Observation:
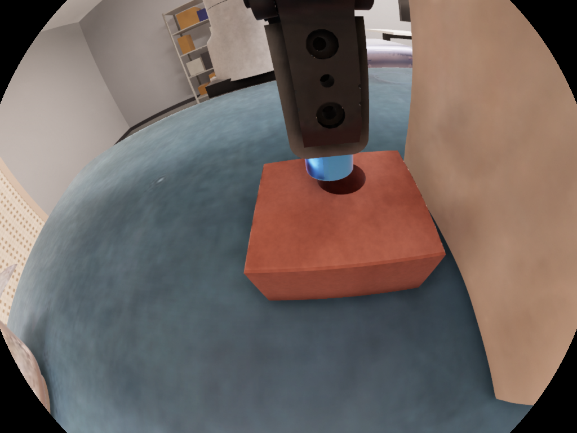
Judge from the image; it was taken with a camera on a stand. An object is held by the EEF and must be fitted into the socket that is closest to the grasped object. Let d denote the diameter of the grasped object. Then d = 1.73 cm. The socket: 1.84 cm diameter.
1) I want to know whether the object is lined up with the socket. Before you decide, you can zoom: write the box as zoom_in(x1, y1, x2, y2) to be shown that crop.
zoom_in(260, 120, 380, 240)
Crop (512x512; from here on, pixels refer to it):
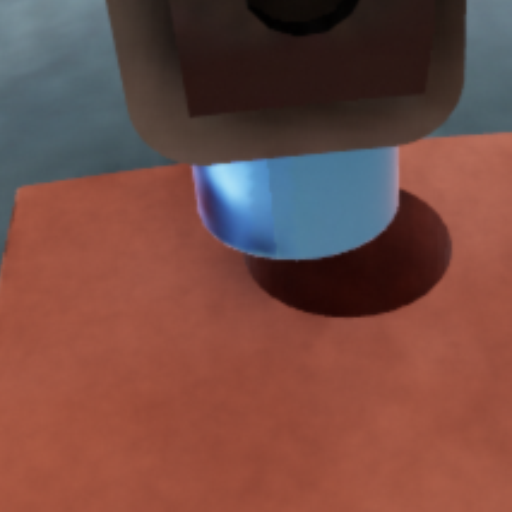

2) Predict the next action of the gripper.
Swing the object's upper end 5 deg closer to the camera, pivoting on its leading end. Move the object 4.0 mm right and 1.4 mm closer to the camera. Then push it straight in.

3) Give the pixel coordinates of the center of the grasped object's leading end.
[298, 203]

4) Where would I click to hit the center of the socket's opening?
[347, 242]

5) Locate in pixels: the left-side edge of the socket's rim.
[242, 248]

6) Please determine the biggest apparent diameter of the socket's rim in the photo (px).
209 px

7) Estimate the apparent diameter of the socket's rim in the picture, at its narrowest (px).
138 px

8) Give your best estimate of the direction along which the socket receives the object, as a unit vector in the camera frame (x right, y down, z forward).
[0.20, 0.63, 0.75]

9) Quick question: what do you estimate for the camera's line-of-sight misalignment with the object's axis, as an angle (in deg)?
57 deg

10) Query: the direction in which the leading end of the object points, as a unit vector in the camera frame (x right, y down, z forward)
[0.18, 0.69, 0.70]

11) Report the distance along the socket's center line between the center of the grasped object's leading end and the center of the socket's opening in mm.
3.6 mm

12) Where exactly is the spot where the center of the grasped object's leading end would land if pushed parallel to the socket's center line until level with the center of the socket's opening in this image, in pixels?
[301, 234]
